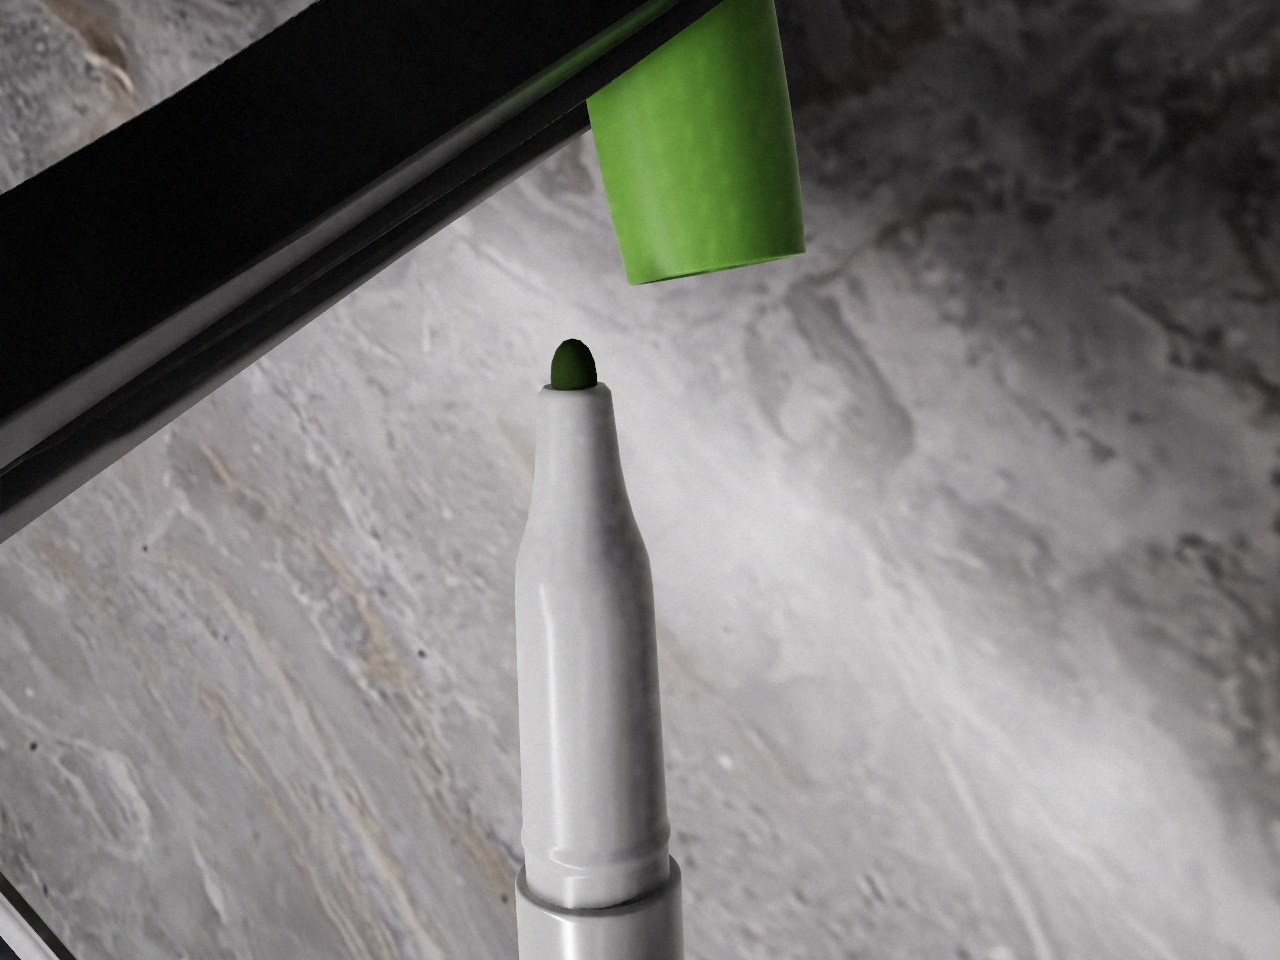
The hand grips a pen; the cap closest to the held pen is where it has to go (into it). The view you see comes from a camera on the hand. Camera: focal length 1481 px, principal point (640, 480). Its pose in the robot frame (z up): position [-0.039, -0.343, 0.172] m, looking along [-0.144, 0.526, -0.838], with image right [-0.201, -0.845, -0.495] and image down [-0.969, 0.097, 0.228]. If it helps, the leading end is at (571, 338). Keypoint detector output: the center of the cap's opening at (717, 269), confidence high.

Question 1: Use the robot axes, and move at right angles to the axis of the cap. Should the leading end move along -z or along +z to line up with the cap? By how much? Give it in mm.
-z, 11.5 mm

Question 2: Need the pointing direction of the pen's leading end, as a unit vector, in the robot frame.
[0.98, -0.18, -0.02]

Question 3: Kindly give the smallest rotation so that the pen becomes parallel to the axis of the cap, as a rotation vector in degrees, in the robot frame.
[0, 1, 10]

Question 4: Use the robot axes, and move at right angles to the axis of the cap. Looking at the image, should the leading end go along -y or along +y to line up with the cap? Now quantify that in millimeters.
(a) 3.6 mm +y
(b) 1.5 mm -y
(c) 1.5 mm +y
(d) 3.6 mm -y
d

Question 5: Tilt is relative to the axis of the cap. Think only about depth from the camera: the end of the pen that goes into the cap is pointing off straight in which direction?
Toward the camera

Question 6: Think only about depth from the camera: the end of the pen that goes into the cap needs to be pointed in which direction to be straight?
Away from the camera

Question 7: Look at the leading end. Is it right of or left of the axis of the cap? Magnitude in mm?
left, 9.0 mm

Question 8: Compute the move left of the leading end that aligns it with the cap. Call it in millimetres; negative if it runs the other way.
-9.0

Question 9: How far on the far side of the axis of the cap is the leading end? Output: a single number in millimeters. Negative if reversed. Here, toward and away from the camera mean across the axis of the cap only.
-8.1

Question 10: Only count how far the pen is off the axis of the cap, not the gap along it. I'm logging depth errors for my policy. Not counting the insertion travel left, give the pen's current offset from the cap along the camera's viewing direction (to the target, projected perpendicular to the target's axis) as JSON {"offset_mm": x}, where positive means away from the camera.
{"offset_mm": -8.1}

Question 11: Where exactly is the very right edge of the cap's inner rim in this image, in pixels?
(795, 255)

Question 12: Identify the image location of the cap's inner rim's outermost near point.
(721, 267)

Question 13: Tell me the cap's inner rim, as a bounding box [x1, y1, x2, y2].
[640, 254, 795, 284]

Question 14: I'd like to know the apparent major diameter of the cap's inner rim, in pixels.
159 px

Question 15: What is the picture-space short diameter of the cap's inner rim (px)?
4 px

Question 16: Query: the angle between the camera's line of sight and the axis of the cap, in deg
89 degrees

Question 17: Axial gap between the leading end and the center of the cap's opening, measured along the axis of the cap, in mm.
2.4 mm

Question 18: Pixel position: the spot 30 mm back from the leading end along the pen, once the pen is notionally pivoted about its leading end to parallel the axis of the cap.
(668, 853)

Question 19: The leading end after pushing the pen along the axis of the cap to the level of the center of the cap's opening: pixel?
(563, 295)
